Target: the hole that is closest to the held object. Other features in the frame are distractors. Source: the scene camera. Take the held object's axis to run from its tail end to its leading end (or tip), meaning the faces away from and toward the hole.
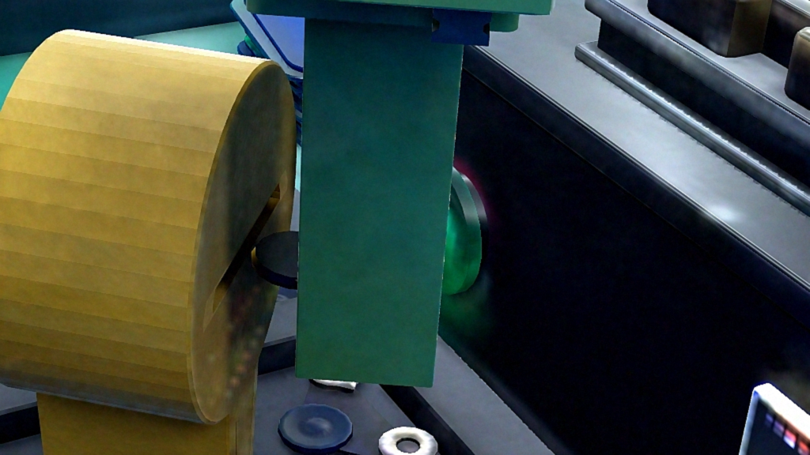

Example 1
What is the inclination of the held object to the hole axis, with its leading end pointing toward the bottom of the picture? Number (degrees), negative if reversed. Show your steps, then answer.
Leading end at (251, 251)
10 mm back along its center line: (303, 261)
If it were straight, that would be at (302, 259)
The difference has a component of 1.1 px toward the bottom of the picture
At about 5.29 px/mm, that's 1.1 / 5.29 = 0.2 mm
Its tail end leans asin(0.2 / 10) = 1° that way, so its leading end points toward the top of the picture
Answer: -1
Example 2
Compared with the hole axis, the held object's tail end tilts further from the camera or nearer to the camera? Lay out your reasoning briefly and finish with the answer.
If it were straight, the held object would be seen about 76° from end-on
It's seen about 83° from end-on
Its tail end leans 83 - 76 = 7° further from the camera, so its leading end points nearer to the camera
Answer: further
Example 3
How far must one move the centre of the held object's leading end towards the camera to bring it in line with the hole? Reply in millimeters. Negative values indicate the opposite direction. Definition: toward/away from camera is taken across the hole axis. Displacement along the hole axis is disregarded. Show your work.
Leading end at (251, 251), hole at (248, 243)
Gap along the axis ≈ 1.3 mm
Pushed straight in, it lands at (244, 249)
Its miss has a component of 2.5 px nearer to the camera
Scale that way ≈ 1.26 px/mm
Offset = 2.5 / 1.26 = 2.0 mm
Answer: -2.0
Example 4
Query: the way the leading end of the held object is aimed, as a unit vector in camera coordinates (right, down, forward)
[-0.98, -0.19, 0.03]
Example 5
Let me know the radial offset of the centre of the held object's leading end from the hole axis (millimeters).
2.4
